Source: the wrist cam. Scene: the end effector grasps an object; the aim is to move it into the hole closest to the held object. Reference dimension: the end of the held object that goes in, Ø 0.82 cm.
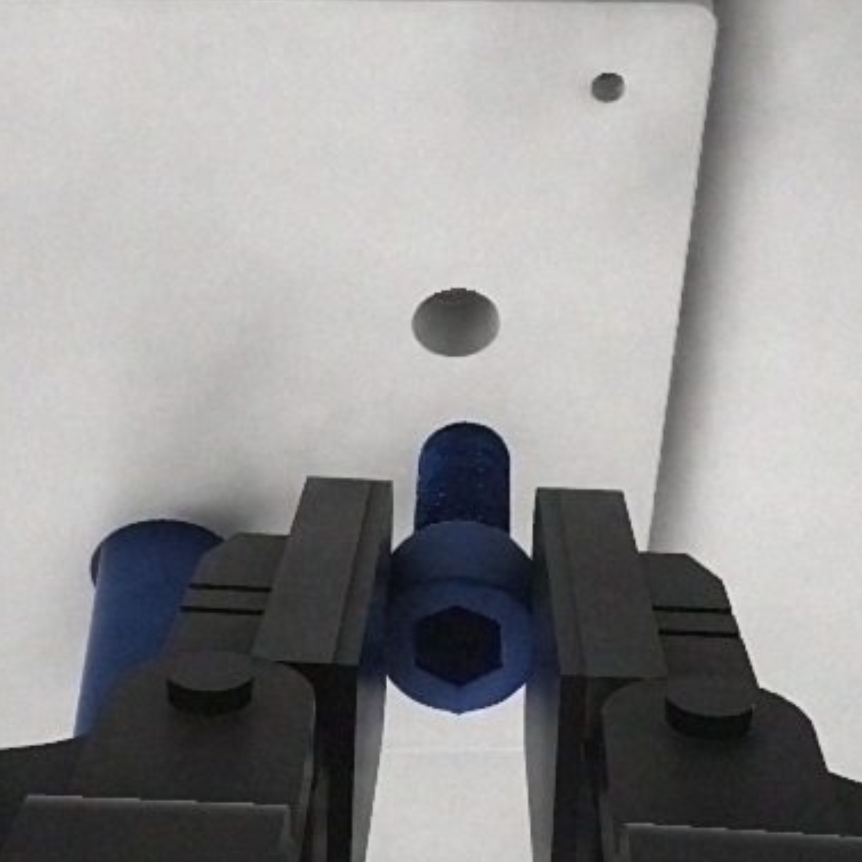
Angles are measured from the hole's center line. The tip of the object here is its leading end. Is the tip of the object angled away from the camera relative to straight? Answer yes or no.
yes
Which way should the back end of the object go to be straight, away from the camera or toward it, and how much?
Away from the camera, 14 degrees.
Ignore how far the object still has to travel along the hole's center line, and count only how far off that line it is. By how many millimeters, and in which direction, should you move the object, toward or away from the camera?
7 mm away from the camera
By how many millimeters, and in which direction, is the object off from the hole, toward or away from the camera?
7 mm toward the camera
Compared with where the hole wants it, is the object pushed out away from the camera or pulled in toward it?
Pulled in
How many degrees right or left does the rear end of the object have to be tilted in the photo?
3° right.
